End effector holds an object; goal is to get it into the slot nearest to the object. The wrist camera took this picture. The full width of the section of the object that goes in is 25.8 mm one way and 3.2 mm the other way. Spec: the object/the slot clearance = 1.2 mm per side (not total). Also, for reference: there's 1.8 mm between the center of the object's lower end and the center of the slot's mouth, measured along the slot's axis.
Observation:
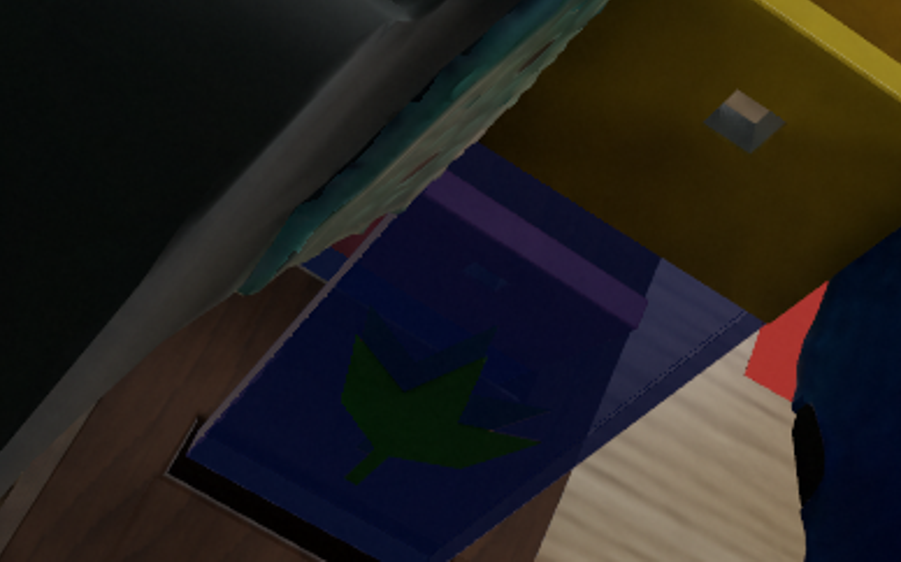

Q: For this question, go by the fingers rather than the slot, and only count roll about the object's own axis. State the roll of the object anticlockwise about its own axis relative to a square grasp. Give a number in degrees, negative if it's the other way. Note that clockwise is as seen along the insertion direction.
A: 0
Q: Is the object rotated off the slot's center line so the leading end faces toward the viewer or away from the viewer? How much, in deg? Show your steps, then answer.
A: Leading end at (311, 507)
50 mm back along its center line: (597, 244)
If it were straight, that would be at (536, 437)
The difference has a component of 129.9 px away from the viewer
At about 12.81 px/mm, that's 129.9 / 12.81 = 10.1 mm
Its tail end leans asin(10.1 / 50) = 12° that way, so its leading end points toward the viewer
Answer: toward, 12°
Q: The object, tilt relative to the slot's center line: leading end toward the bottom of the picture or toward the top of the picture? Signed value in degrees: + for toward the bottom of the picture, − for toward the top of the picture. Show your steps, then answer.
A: Leading end at (311, 507)
50 mm back along its center line: (597, 244)
If it were straight, that would be at (536, 437)
The difference has a component of 173.9 px toward the top of the picture
At about 14.74 px/mm, that's 173.9 / 14.74 = 11.8 mm
Its tail end leans asin(11.8 / 50) = 14° that way, so its leading end points toward the bottom of the picture
Answer: 14
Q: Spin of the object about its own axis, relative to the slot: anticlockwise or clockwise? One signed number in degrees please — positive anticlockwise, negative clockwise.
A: 1
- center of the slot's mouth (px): (312, 517)
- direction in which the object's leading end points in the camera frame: [-0.54, 0.57, 0.62]
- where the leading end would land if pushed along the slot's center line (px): (305, 509)
